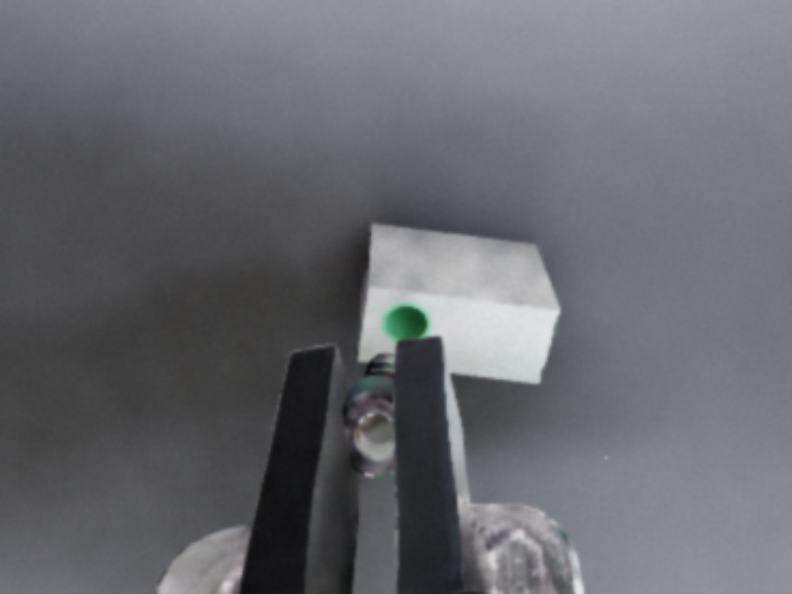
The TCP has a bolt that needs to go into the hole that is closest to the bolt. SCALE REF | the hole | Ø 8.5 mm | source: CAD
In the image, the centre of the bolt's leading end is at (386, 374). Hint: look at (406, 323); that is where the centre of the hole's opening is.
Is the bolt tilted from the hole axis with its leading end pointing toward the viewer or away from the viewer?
away
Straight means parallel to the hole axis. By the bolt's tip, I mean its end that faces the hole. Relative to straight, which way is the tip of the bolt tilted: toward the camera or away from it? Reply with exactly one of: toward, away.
away
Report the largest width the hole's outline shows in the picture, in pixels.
42
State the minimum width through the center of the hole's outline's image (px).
34
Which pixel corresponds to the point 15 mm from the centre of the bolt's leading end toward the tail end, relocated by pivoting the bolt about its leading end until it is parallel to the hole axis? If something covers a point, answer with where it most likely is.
(385, 443)
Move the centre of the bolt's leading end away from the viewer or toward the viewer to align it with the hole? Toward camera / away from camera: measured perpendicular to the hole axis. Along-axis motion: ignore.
toward
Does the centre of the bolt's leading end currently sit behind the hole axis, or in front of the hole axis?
behind
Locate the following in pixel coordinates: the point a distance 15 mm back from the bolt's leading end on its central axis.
(380, 409)
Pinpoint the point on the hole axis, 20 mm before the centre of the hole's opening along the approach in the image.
(408, 403)
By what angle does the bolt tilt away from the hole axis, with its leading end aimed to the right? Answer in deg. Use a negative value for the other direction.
3
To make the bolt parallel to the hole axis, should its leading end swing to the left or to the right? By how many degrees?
3° left
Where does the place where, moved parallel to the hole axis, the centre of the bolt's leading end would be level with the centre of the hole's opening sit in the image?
(387, 337)
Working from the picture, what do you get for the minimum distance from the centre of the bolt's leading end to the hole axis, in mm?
5.2
